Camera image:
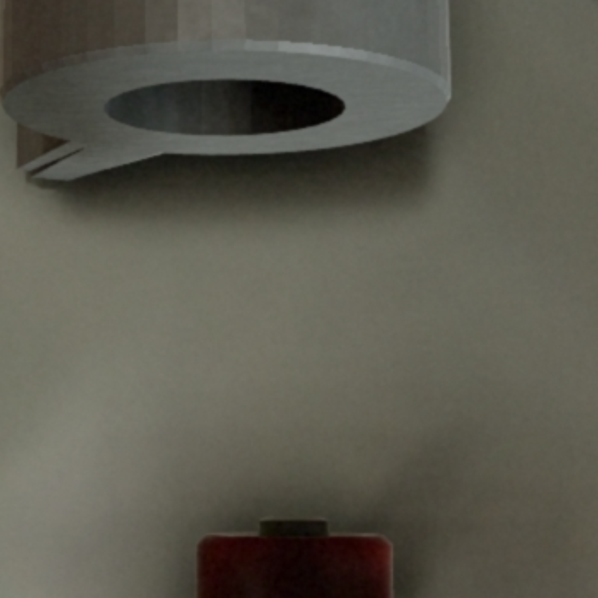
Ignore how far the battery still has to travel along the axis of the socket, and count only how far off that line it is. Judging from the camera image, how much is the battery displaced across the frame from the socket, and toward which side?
4.8 mm toward the right

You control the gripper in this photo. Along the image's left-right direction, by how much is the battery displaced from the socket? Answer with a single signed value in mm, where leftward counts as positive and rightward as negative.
-4.8 mm

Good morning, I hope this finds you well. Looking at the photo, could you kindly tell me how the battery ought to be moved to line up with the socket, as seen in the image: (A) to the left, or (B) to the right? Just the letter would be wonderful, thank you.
A

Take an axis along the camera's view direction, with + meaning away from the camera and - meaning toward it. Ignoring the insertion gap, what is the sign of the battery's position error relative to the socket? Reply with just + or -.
+

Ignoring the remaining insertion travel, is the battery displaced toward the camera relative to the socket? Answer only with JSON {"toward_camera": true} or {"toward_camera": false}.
{"toward_camera": false}
